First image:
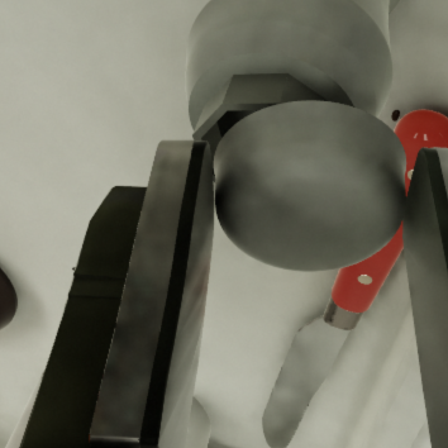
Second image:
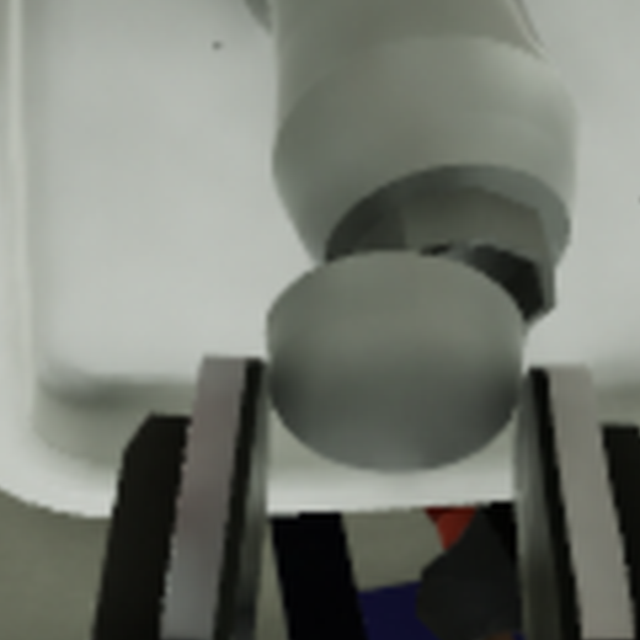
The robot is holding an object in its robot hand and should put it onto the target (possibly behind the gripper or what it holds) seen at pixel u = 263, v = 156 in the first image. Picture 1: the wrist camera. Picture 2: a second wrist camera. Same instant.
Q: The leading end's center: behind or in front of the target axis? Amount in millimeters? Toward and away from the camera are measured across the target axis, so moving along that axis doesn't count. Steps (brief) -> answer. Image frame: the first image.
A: The first image: leading end at x=309, y=169, target at x=263, y=156
The second image: leading end at x=395, y=342, target at x=461, y=303
Let g be the gap along the axis, d the offset away from the first image's camera, and s the offset to the right in the first image
s ≈ 7.6 mm
In the first image it looks -0.1 mm out along the axis: 0.73 g + 0.69 d - 0.03 s = -0.1
In the second image it looks 2.7 mm out along the axis: 0.81 g - 0.56 d - 0.21 s = 2.7
Solving: g = 3.1 mm, d = -3.1 mm
Answer: In front, 3.1 mm

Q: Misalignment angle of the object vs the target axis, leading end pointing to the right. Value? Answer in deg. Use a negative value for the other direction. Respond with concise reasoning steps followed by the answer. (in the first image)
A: Leading end at x=309, y=169
10 mm back along its center line: x=310, y=224
If it were straight, that would be at x=299, y=220
The difference has a component of 11.9 px to the right
At about 7.03 px/mm, that's 11.9 / 7.03 = 1.7 mm
Its tail end leans asin(1.7 / 10) = 10° that way, so its leading end points to the left
Answer: -10

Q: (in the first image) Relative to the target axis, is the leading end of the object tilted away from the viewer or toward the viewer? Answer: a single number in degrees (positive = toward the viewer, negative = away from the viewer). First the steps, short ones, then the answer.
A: If it were straight, the object would be seen about 47° from end-on
It's seen about 51° from end-on
Its tail end leans 51 - 47 = 4° away from the viewer, so its leading end points toward the viewer
Answer: 4
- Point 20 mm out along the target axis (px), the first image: x=233, y=261
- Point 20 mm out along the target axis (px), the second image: x=495, y=450
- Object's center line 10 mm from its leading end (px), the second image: x=394, y=412
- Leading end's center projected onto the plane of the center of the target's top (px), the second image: x=391, y=320
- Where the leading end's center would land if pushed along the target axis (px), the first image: x=312, y=154
